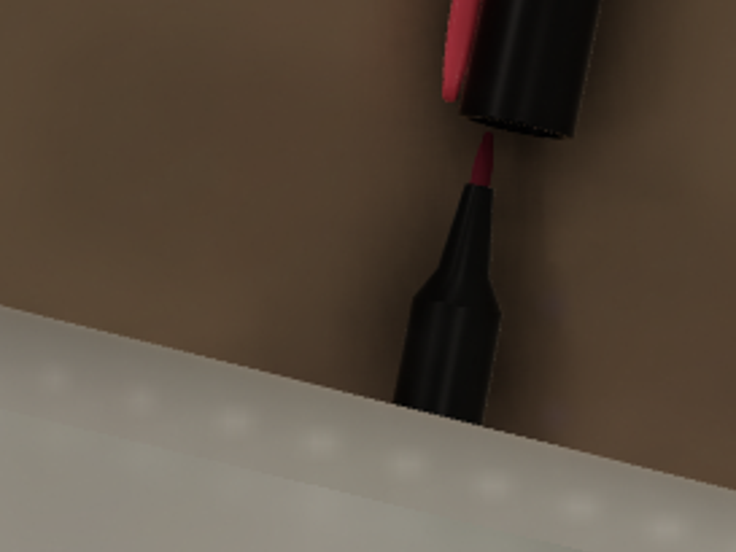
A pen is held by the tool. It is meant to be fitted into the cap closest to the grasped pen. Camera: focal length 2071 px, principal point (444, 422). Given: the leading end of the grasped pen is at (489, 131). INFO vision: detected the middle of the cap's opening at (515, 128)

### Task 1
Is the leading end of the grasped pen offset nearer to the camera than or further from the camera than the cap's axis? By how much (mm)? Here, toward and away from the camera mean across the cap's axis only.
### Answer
Can't tell exactly from this view: probably between 6.0 mm nearer and 6.0 mm further. A closer look or another angle would help.
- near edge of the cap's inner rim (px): (516, 124)
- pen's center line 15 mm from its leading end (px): (459, 296)
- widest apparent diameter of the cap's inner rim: 99 px
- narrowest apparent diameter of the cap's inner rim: 8 px
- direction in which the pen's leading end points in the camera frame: [0.18, -0.98, -0.05]
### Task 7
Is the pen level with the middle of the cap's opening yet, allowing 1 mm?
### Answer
yes
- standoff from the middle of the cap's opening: 0.6 mm
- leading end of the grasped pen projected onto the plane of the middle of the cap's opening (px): (490, 124)
